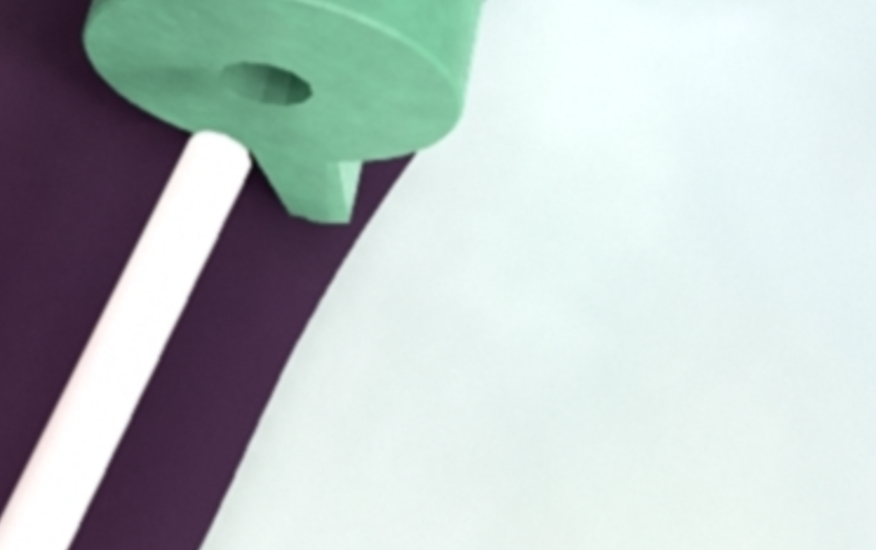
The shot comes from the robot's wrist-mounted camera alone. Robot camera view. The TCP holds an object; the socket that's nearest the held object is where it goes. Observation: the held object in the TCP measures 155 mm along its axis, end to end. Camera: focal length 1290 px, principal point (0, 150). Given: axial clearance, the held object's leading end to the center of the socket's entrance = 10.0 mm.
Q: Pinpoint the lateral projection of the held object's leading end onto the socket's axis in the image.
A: (248, 152)
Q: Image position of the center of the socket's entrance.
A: (264, 84)
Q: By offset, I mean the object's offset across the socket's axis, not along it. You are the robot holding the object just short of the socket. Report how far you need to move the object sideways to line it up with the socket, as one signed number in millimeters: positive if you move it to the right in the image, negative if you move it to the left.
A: +3 mm
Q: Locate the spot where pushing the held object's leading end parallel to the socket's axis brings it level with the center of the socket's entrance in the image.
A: (240, 77)
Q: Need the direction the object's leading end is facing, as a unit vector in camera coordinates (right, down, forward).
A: [0.46, -0.84, 0.29]
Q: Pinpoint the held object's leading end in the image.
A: (223, 145)
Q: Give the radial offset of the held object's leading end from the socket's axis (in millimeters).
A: 3
